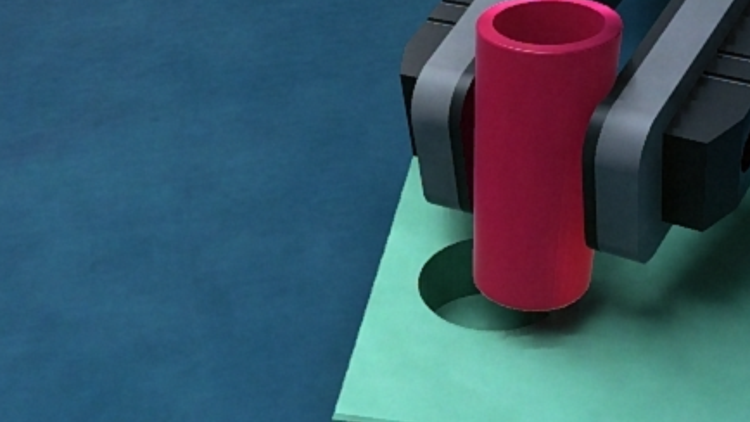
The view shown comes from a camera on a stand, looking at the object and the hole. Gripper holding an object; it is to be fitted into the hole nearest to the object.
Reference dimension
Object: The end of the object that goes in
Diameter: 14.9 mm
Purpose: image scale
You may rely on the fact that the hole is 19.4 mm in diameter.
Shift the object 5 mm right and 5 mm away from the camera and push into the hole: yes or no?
No. That move goes the wrong way. Tilt the object's back end 6 deg toward the camera, pivoting on its lower end. Shift the object 5 mm left and 5 mm away from the camera. Then push it straight in.
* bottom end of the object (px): [530, 282]
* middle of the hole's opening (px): [491, 282]
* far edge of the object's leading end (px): [530, 251]
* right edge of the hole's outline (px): [567, 284]
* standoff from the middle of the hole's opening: 4 mm
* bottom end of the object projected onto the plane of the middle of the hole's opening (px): [529, 307]
